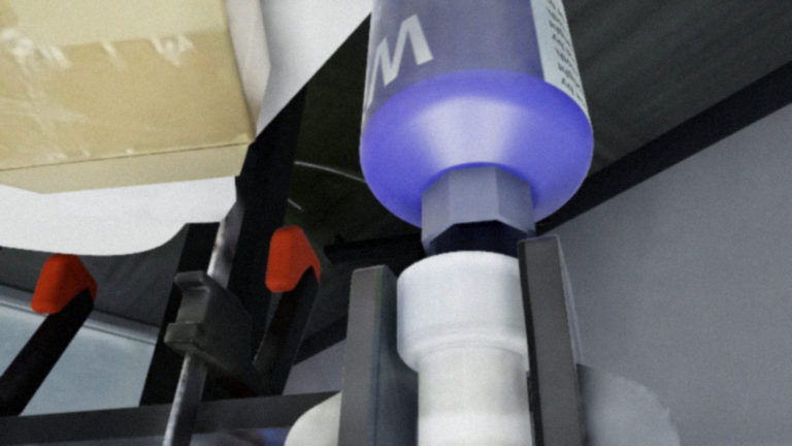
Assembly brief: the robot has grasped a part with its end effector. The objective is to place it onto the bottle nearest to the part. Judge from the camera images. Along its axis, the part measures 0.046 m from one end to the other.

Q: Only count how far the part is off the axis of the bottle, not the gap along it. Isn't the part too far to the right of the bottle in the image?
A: No
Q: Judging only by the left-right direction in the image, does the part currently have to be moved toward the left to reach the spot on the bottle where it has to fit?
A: No
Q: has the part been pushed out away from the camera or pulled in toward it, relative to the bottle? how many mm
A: pushed out away from the camera, 5.8 mm
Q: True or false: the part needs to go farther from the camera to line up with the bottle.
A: False
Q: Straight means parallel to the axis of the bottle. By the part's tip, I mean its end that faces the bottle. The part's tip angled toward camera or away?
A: toward
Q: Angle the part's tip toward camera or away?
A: away
